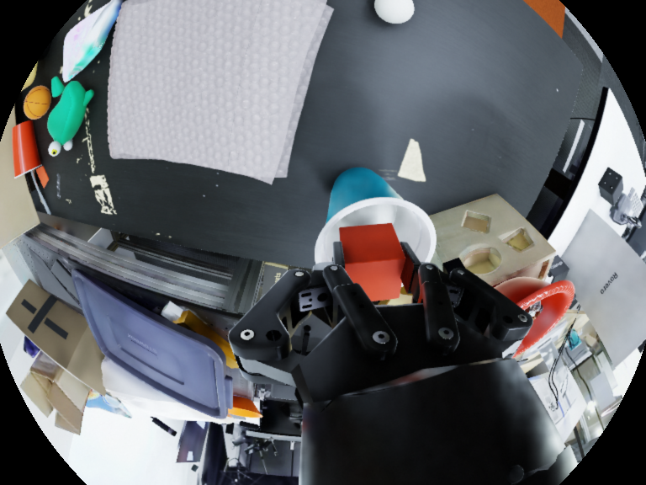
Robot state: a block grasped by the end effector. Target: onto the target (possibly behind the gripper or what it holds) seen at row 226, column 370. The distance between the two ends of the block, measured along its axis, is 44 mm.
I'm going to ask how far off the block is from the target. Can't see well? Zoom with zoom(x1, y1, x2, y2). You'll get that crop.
zoom(320, 200, 420, 300)
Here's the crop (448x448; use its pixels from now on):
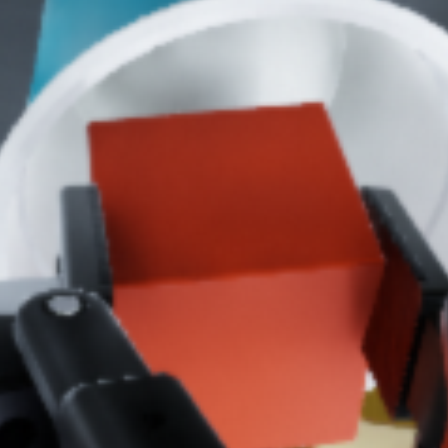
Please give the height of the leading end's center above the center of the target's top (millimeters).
24
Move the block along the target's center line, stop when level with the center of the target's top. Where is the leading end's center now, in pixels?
(190, 133)
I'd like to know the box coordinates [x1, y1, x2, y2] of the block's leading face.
[85, 98, 324, 296]
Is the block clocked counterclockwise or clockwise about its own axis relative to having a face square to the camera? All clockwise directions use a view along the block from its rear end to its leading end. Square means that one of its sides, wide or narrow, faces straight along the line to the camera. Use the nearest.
Clockwise
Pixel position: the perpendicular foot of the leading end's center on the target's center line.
(247, 187)
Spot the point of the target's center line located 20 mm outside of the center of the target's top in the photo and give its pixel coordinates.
(243, 175)
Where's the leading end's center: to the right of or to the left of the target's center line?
Left
